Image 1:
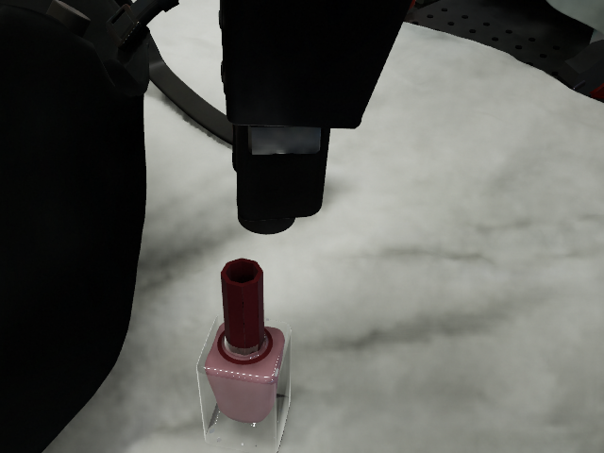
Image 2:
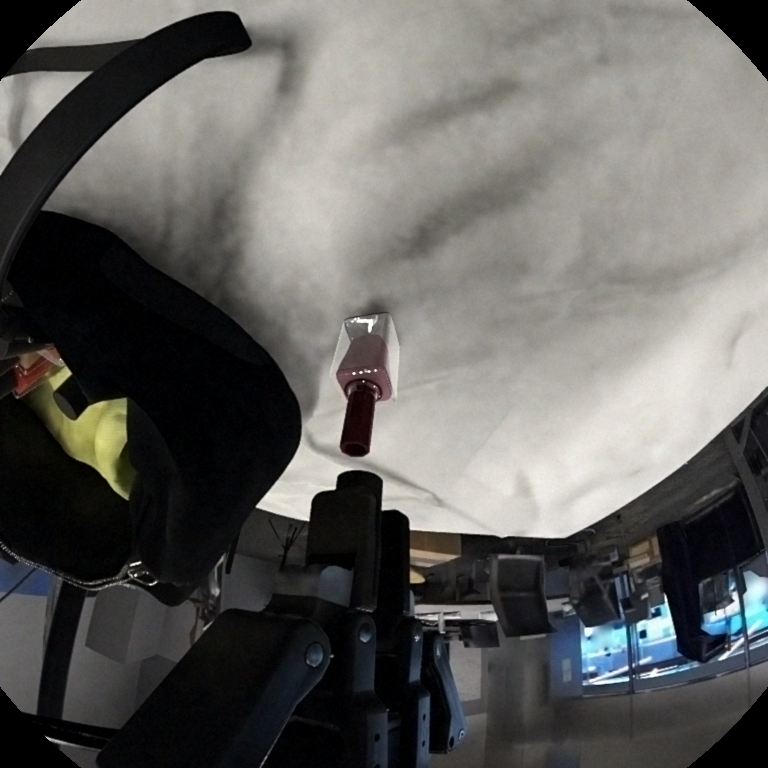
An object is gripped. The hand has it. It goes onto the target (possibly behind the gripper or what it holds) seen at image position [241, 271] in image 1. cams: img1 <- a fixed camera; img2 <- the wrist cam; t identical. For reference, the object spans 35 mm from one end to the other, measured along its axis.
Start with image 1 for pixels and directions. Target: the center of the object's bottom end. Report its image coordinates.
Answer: (266, 216)
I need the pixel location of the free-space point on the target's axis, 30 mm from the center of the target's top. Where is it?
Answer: (238, 191)
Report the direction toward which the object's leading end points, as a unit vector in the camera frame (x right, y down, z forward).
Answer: [-0.04, 0.76, 0.65]
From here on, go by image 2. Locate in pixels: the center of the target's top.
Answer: (354, 449)
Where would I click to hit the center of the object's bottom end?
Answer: (359, 480)
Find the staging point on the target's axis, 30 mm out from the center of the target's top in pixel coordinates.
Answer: (344, 517)
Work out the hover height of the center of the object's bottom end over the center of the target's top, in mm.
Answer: 17.6 mm
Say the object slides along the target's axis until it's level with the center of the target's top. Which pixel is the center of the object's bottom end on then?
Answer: (365, 440)
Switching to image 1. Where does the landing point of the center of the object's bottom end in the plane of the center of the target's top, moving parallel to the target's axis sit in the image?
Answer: (267, 261)
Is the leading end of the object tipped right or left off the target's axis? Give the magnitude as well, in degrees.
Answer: left, 1°
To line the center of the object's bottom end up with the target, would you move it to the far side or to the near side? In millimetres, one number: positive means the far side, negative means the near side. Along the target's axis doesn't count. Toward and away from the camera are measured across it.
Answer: -4.4
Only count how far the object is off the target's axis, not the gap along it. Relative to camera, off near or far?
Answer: Far
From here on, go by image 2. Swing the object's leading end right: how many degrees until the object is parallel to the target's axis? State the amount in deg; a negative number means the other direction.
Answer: 2
